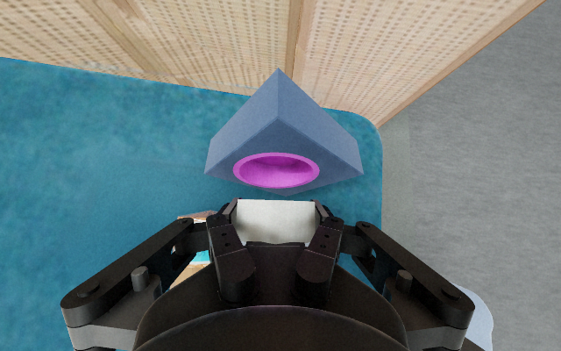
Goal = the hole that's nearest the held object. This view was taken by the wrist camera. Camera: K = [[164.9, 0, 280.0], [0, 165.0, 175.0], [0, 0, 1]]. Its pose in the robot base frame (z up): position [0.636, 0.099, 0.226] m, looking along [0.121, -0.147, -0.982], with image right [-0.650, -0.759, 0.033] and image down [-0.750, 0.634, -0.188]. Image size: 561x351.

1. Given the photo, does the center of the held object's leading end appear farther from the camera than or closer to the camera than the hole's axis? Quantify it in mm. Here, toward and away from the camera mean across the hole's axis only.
Can't tell exactly from this view: somewhere between 4 mm closer and 6 mm farther. I'd look again from closer, or from another side.
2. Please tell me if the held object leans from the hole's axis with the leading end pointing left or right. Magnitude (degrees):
Right, 1 degree
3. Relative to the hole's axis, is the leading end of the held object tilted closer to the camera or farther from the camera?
Closer
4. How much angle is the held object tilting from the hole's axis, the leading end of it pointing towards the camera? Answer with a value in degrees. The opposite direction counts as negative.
14
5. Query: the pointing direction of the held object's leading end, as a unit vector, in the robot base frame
[0.74, -0.67, 0.03]
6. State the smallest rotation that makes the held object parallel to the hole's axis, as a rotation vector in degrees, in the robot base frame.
[9, 10, 1]
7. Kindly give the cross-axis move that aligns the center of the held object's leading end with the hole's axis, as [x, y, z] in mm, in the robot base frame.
[0.9, -0.3, 4.0]
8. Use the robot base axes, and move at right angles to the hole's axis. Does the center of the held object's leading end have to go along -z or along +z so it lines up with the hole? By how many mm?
Unclear from this view: probably between 1 mm -z and 9 mm +z. I'd look again from closer, or from another side.
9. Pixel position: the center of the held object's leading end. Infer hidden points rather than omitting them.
[276, 200]
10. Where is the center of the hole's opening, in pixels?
[276, 174]
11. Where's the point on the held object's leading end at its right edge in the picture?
[313, 201]
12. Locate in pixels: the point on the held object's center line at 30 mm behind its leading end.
[275, 237]
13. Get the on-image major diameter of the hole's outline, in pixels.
75 px
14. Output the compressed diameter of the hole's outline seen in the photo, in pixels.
30 px
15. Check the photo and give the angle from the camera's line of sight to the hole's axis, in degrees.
66 degrees
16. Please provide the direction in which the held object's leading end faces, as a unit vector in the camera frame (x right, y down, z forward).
[0.03, -0.99, 0.16]
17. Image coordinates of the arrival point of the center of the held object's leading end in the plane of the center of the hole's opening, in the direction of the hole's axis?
[276, 176]
